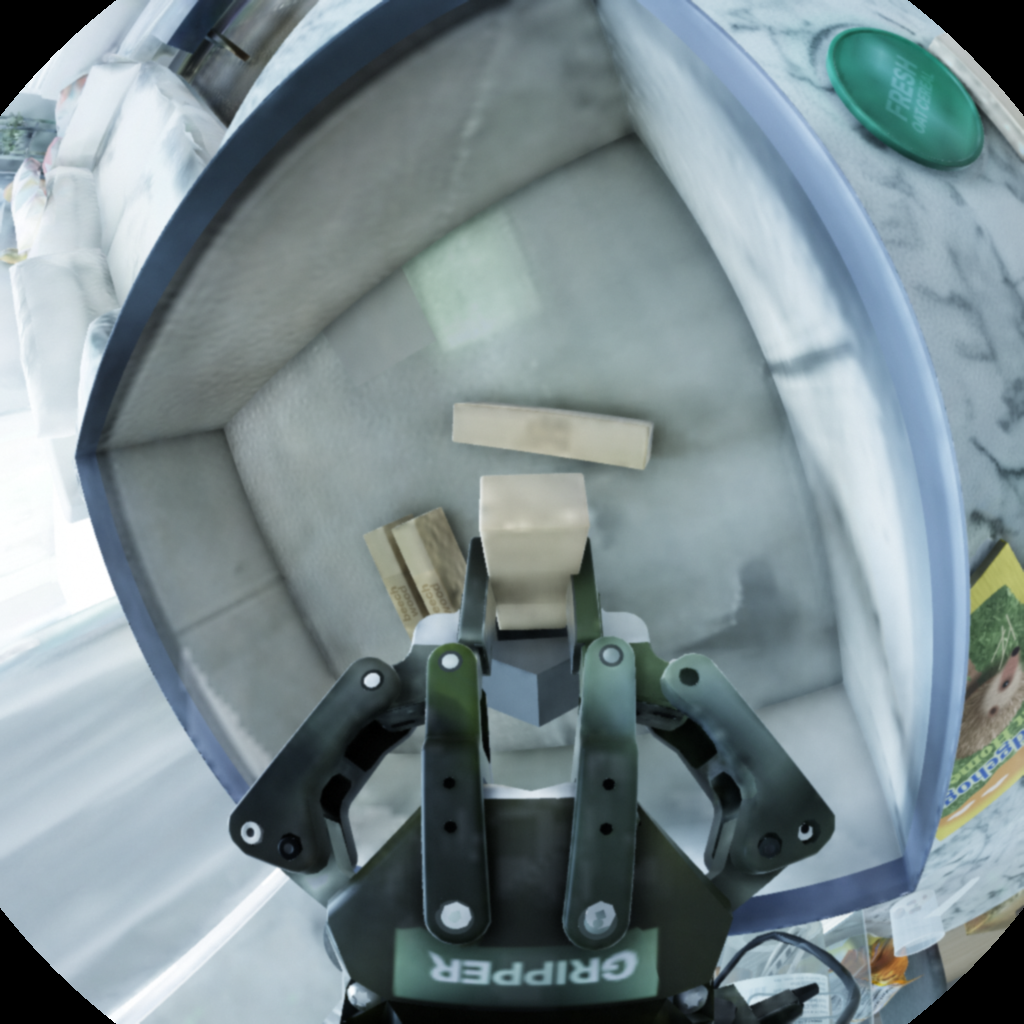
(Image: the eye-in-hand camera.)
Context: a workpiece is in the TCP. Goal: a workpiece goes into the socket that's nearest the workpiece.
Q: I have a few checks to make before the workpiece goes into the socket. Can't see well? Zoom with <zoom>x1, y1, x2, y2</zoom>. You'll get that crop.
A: <zoom>280, 330, 660, 710</zoom>
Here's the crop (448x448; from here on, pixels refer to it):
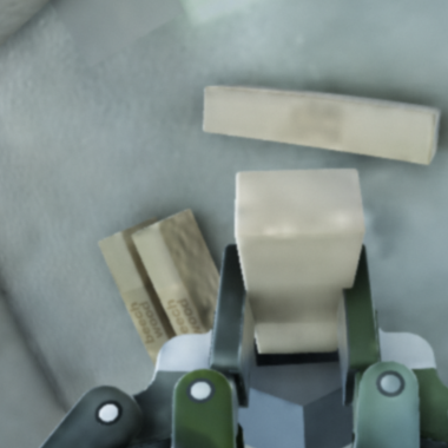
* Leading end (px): [297, 331]
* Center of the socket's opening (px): [298, 342]
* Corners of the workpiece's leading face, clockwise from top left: [258, 310], [334, 308], [337, 352], [257, 354]
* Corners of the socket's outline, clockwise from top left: [252, 326], [341, 320], [349, 360], [250, 366]
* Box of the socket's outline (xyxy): [250, 320, 349, 366]
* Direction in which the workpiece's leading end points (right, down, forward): [0.06, 0.53, 0.85]
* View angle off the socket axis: 50°
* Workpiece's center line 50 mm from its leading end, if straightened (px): [288, 187]

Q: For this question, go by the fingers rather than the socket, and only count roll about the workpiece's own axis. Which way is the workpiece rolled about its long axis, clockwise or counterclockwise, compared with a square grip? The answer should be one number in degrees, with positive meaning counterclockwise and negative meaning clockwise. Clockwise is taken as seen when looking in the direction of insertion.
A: 1

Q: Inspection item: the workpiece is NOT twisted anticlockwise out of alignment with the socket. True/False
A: True

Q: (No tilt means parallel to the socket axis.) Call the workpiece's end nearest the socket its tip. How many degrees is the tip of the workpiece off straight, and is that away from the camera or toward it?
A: 32°, away from the camera

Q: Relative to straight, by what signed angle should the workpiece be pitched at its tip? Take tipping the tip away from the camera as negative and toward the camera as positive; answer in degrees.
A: +32°
